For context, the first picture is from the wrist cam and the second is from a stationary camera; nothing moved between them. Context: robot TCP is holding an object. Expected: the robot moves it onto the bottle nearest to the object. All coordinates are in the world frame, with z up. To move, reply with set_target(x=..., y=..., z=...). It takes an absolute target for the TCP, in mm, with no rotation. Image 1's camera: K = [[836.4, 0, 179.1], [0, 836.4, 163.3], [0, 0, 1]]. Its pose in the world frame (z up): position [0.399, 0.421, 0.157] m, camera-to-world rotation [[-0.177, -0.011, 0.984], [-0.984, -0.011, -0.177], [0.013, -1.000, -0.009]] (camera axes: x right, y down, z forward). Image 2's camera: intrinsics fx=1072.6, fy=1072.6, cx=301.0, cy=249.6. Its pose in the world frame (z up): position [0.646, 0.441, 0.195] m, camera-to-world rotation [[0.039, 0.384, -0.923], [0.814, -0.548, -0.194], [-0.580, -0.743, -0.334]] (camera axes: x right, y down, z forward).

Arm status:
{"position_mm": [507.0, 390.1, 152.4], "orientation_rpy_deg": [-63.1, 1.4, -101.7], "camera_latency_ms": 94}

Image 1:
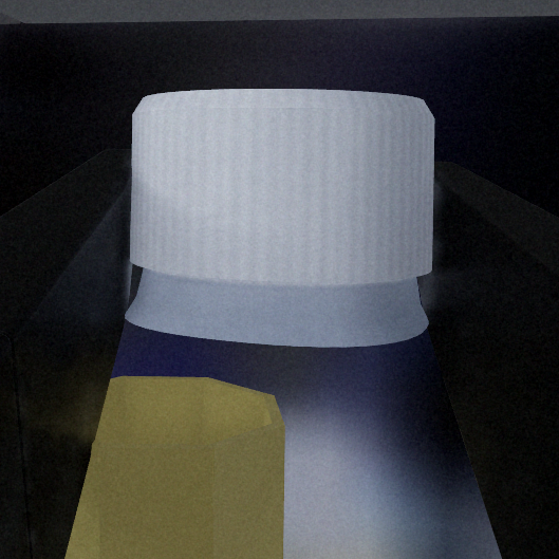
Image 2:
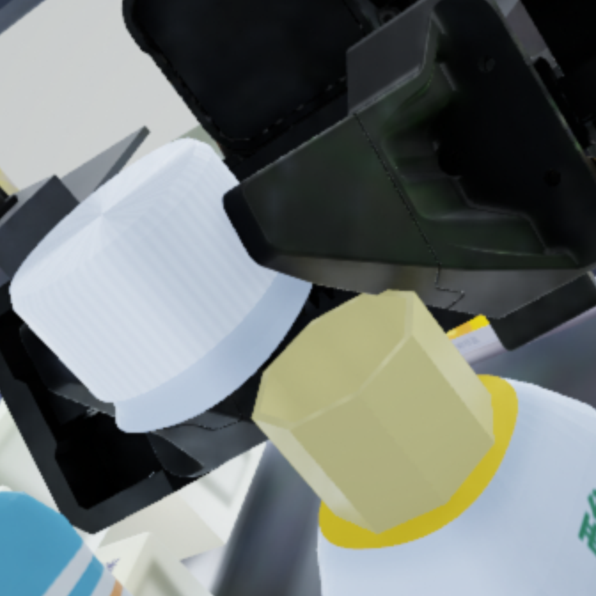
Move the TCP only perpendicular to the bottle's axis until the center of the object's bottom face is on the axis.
set_target(x=509.1, y=404.0, z=152.4)
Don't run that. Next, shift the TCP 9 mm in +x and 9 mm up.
set_target(x=516.0, y=390.1, z=161.4)
